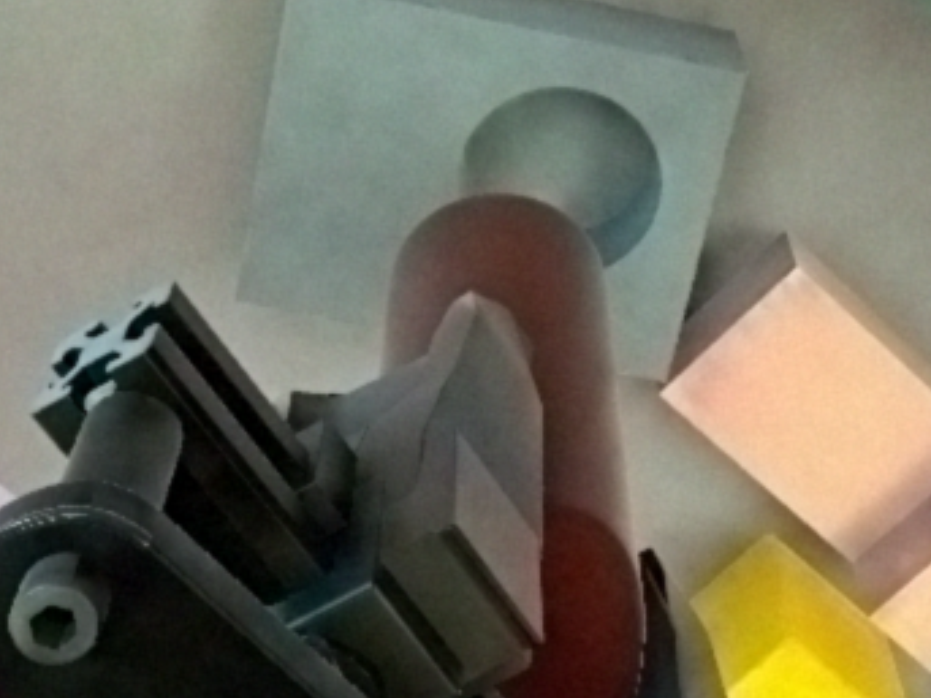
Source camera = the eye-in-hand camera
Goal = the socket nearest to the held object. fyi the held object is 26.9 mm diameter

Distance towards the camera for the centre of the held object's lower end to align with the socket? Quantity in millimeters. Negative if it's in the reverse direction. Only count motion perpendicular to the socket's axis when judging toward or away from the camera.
4.1
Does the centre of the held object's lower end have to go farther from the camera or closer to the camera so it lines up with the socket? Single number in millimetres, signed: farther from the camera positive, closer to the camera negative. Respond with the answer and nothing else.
-4.1
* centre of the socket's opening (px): (559, 184)
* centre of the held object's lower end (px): (498, 288)
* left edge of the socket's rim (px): (457, 181)
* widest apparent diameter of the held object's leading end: 216 px
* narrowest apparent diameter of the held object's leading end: 190 px
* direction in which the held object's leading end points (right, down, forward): [-0.07, -0.40, 0.92]
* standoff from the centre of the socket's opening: 26.4 mm
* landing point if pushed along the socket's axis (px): (503, 210)
